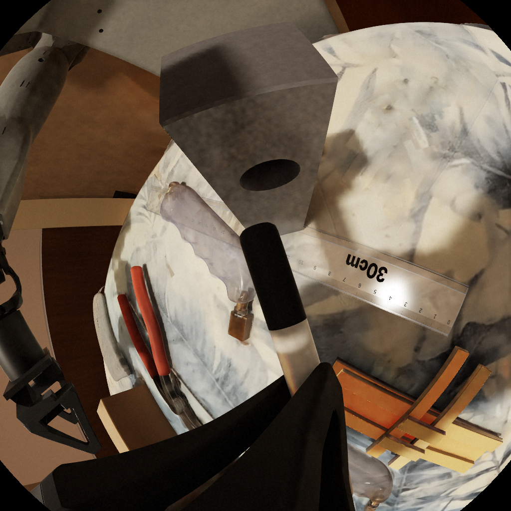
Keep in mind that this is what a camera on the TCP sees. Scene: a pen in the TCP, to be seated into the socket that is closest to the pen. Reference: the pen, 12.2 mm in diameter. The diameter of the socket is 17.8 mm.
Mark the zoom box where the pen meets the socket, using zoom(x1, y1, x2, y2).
zoom(120, 120, 410, 410)
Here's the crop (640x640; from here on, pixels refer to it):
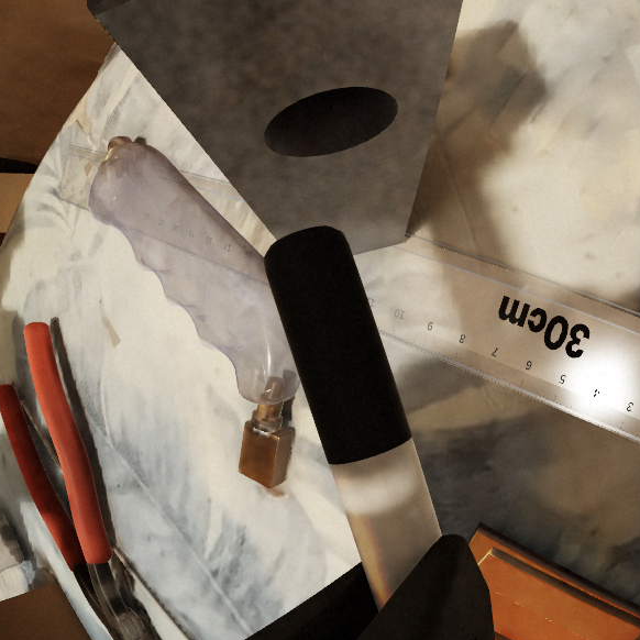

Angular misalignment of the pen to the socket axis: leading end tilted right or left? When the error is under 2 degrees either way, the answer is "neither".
left

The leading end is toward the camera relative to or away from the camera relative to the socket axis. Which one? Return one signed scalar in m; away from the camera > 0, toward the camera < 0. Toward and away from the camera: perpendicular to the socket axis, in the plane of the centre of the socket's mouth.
0.0091

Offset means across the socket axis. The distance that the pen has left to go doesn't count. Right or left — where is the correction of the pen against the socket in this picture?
Right

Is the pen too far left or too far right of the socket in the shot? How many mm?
Left, 7.9 mm
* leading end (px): [301, 239]
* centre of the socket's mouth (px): [331, 125]
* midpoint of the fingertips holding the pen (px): [427, 571]
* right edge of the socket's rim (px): [398, 110]
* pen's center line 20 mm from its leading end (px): [346, 376]
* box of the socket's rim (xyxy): [263, 86, 397, 156]
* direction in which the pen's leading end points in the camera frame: [-0.31, -0.94, 0.15]
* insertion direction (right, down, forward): [-0.23, -0.96, 0.15]
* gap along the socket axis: 0.0115 m
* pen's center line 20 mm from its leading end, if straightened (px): [334, 379]
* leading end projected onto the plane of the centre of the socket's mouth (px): [283, 166]
